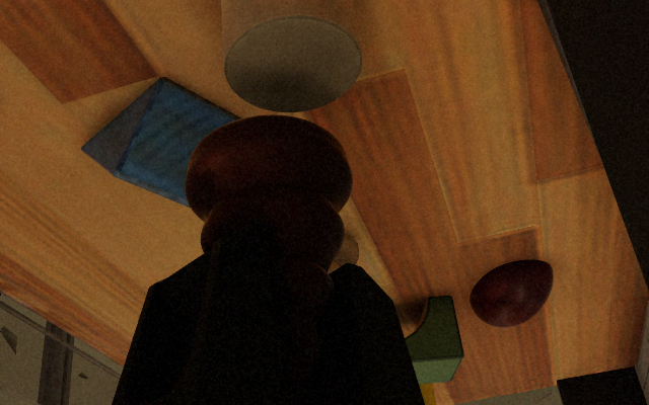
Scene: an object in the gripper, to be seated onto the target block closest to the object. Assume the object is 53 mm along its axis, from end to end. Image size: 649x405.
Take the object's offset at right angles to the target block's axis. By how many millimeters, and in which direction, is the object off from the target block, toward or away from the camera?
10 mm away from the camera

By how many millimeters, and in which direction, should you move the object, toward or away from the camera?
10 mm toward the camera

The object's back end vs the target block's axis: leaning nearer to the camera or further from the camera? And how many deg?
0°

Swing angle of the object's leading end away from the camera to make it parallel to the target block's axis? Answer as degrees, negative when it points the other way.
0
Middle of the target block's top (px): (293, 69)
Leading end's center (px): (267, 156)
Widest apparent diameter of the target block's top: 140 px
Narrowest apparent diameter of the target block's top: 96 px
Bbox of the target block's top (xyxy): [223, 17, 362, 114]
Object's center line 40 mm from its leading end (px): (280, 337)
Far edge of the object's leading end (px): (272, 196)
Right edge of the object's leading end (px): (339, 150)
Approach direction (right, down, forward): [-0.10, -0.83, 0.54]
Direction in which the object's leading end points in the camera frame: [-0.10, -0.83, 0.54]
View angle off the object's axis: 53°

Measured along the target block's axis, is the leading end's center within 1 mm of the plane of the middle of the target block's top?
No
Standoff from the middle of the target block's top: 14 mm
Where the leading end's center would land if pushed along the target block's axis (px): (263, 105)
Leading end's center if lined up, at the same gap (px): (299, 121)
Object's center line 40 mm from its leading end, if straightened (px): (280, 336)
